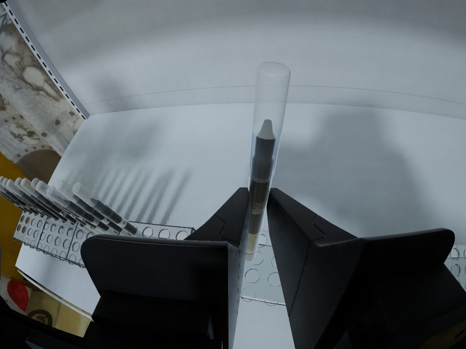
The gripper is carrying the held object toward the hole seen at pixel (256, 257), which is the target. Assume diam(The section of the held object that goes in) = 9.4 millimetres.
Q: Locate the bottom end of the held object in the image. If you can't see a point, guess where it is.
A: (248, 255)
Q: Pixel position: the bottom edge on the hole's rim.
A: (256, 264)
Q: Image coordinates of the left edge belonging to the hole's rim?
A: (249, 258)
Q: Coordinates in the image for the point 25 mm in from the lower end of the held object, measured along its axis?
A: (251, 240)
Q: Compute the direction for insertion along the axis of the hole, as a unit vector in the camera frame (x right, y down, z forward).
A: [0.20, 0.54, 0.82]
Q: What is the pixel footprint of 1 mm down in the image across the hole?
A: 1.2
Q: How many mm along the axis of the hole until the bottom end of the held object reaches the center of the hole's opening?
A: Hard to tell when looking along the axis: roughly 18 to 39 mm. A side view would help.
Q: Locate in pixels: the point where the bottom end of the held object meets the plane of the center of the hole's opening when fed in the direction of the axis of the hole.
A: (254, 264)
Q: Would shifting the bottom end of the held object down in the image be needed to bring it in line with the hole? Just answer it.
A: No
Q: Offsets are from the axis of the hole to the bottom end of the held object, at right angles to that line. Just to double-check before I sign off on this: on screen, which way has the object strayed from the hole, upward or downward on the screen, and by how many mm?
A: Downward, 5.7 mm
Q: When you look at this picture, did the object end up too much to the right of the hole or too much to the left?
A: left
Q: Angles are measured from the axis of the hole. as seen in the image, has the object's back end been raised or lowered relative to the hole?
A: it's been raised.
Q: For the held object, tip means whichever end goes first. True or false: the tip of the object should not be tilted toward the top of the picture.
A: False
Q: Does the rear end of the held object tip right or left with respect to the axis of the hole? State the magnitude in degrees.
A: Right, 12°
